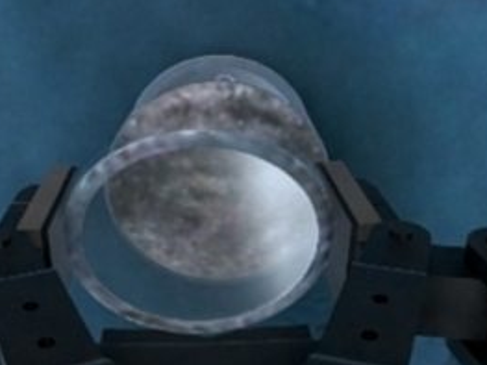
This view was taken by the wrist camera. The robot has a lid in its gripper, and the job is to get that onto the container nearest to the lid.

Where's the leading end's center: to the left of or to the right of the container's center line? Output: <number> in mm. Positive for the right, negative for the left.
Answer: -3.8

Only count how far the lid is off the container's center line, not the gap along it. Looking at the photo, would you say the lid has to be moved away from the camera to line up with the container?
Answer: No

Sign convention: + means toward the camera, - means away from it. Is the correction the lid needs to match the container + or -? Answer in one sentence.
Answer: The correction is +.

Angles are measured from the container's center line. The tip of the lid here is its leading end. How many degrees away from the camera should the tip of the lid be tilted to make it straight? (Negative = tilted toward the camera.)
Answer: 10°

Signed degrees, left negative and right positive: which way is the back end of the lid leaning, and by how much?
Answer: +4°

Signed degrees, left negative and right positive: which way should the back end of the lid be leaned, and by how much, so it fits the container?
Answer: -4°

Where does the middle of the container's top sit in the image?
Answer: (217, 188)

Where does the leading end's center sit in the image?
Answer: (198, 229)

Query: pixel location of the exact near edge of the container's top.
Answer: (225, 78)

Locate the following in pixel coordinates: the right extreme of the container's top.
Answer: (330, 194)

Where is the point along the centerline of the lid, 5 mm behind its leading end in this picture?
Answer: (198, 243)

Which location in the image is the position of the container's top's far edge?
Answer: (209, 281)

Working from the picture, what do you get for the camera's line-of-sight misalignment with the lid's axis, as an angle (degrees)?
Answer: 41°

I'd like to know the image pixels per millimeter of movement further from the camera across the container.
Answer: 3.5

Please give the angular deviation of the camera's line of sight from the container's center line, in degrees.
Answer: 27°

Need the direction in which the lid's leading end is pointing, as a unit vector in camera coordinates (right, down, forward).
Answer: [0.04, -0.44, 0.90]

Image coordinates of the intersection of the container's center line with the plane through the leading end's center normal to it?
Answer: (215, 226)

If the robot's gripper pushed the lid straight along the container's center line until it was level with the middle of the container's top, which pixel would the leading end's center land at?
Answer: (202, 191)
